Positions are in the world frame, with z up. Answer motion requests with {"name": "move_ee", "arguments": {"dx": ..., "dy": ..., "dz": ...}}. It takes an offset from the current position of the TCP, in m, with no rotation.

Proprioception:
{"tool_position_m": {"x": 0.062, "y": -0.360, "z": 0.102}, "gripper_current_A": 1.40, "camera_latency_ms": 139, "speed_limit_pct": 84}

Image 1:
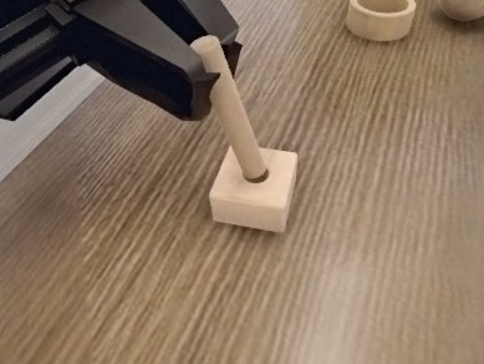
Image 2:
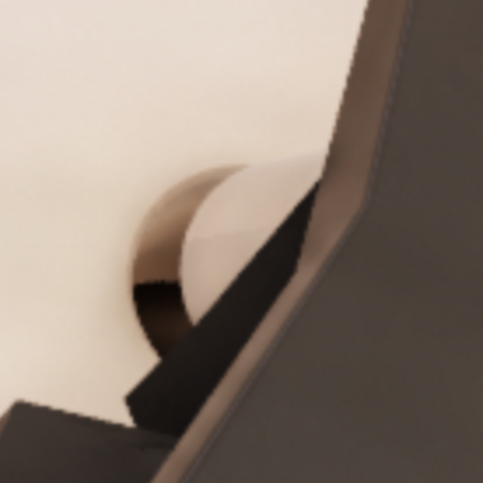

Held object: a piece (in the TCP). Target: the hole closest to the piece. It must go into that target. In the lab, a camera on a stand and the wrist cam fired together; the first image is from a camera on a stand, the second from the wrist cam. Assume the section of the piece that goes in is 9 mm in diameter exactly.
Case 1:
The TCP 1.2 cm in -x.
{"name": "move_ee", "arguments": {"dx": -0.012, "dy": 0.000, "dz": 0.000}}
